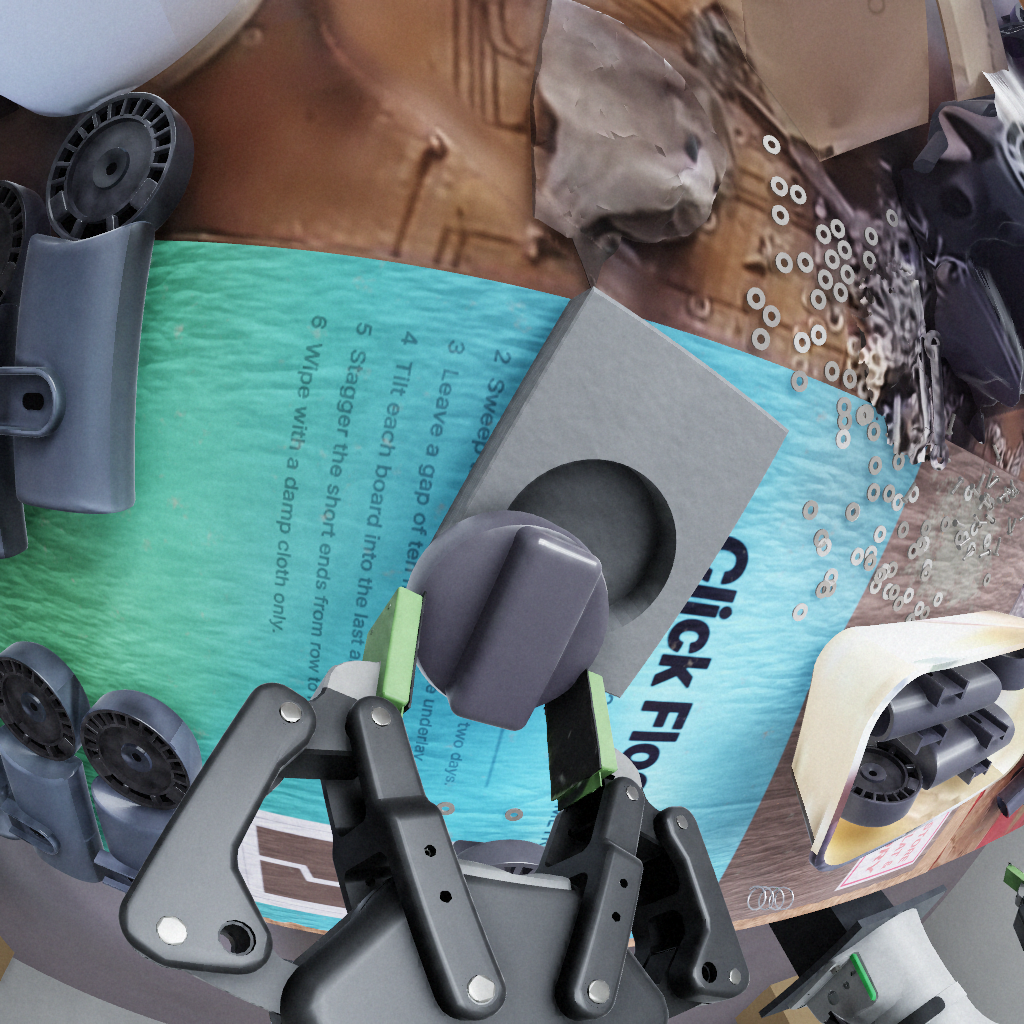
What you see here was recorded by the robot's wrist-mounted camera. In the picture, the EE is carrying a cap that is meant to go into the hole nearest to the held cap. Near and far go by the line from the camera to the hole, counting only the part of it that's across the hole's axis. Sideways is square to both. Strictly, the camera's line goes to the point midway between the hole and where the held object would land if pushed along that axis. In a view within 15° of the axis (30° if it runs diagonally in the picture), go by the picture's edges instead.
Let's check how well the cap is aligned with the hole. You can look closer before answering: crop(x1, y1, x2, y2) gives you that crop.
crop(190, 300, 740, 850)
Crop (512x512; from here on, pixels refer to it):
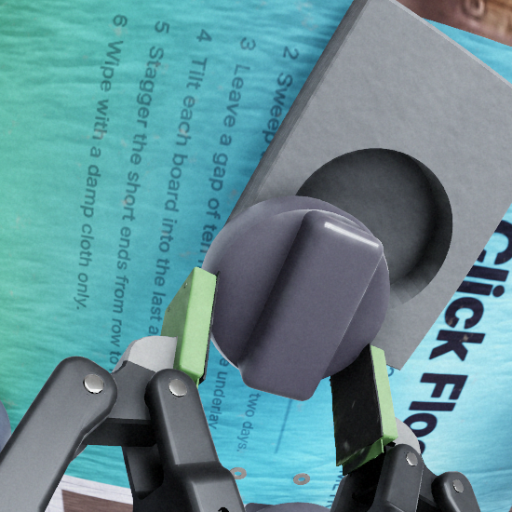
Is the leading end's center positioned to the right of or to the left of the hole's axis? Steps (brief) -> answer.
Leading end at x=290, y=285, hole at x=371, y=236
Gap along the axis ≈ 7.4 mm
Pushed straight in, it lands at x=288, y=276
Its miss has a component of 93.1 px to the left
Scale that way ≈ 2.83 px/mm
Offset = 93.1 / 2.83 = 32.9 mm
=> Left
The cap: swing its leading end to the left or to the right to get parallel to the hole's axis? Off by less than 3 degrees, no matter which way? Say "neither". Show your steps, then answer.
Leading end at x=290, y=285
30 mm back along its center line: x=316, y=319
If it were straight, that would be at x=301, y=329
The difference has a component of 17.7 px to the right
At about 3.49 px/mm, that's 17.7 / 3.49 = 5.1 mm
Its back end leans asin(5.1 / 30) = 10° that way, so its leading end points to the left
=> Right
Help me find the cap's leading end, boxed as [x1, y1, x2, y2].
[199, 196, 374, 365]
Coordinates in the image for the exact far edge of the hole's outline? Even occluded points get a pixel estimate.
x=401, y=304
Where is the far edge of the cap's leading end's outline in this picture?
x=326, y=352
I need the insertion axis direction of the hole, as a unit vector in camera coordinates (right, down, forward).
[-0.12, -0.26, 0.96]
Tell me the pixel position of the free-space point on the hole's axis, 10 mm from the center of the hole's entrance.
x=379, y=246
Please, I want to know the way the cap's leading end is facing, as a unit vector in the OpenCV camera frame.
[-0.26, -0.16, 0.95]
